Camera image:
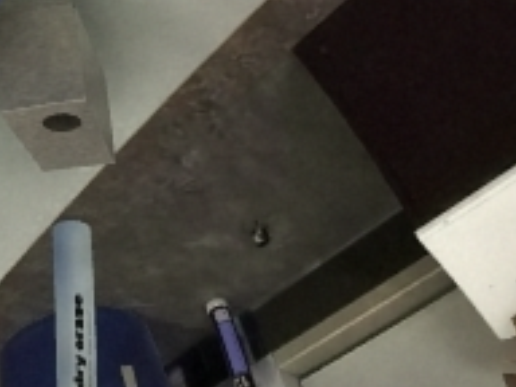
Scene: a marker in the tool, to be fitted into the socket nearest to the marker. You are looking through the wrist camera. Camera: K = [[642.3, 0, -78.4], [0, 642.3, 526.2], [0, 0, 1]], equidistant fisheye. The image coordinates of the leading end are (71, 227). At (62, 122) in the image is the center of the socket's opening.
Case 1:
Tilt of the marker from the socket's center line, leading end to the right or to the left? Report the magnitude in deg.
right, 0.5°
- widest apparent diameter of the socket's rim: 39 px
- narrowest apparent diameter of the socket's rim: 18 px
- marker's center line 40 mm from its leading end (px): (76, 369)
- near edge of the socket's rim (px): (61, 113)
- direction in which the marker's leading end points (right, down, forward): [0.01, -1.00, -0.05]
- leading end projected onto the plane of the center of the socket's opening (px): (62, 120)
